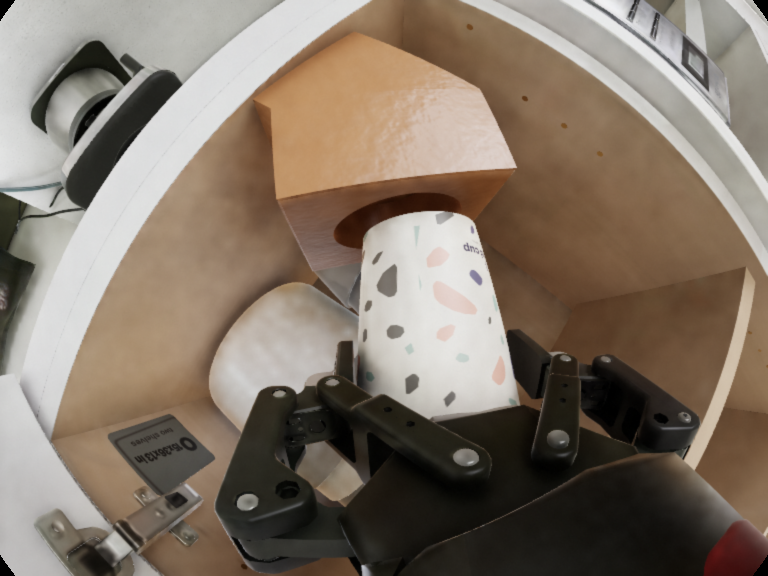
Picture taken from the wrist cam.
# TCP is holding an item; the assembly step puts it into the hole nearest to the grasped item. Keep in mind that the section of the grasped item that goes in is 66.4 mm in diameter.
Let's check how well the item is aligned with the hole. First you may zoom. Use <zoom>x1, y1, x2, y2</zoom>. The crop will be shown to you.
<zoom>200, 80, 580, 460</zoom>
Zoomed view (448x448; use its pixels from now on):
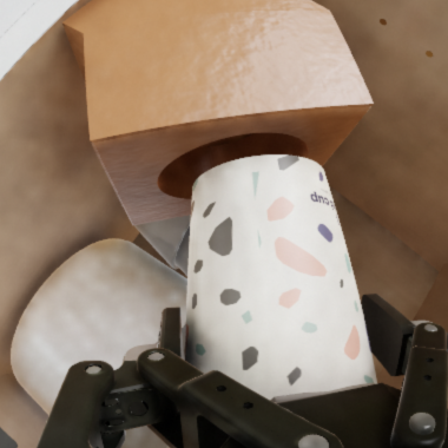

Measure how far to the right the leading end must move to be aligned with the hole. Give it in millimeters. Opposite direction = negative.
-9.6

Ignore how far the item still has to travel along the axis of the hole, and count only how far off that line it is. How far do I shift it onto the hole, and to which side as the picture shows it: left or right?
9.6 mm to the left

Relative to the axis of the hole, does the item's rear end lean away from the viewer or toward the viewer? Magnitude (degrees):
3.4° toward

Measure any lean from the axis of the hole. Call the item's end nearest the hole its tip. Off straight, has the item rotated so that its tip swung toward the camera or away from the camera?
Away from the camera

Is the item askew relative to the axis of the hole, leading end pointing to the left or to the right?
Right

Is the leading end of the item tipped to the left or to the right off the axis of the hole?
Right
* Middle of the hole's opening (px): (233, 170)
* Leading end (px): (258, 184)
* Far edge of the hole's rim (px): (241, 193)
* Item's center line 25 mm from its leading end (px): (265, 237)
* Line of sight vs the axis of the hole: 68.8°
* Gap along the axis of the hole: 8.9 mm
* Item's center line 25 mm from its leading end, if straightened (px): (272, 237)
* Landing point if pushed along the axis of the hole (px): (254, 166)
